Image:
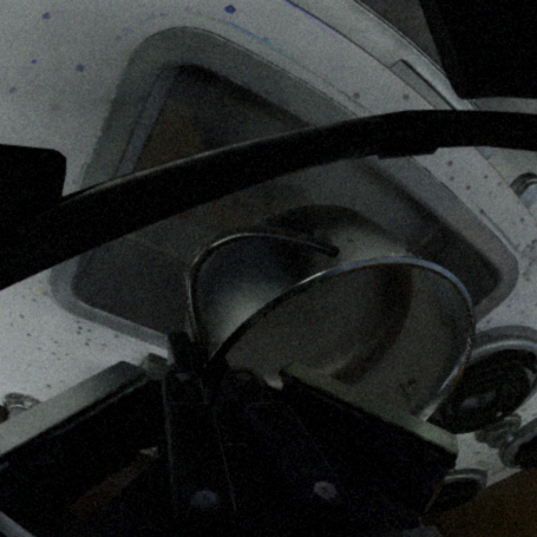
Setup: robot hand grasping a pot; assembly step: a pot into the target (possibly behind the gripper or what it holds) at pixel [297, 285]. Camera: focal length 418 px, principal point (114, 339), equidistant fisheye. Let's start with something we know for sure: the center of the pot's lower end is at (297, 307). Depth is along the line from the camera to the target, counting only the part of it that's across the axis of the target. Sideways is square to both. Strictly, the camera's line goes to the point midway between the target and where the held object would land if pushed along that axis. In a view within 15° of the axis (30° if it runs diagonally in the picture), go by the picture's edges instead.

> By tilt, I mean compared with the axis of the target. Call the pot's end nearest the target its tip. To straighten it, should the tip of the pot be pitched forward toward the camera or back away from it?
The tip should be pitched forward toward the camera.
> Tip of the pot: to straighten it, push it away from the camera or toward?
Toward
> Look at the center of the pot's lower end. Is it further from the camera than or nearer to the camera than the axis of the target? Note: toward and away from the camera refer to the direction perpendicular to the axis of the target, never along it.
nearer
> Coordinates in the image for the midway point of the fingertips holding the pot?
(188, 352)
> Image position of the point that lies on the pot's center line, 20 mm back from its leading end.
(311, 333)
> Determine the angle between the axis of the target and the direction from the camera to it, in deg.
43
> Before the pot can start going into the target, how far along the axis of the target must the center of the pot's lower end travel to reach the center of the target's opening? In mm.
24.4 mm
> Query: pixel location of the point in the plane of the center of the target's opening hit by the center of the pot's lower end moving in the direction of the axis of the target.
(292, 274)
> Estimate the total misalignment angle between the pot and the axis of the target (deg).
15
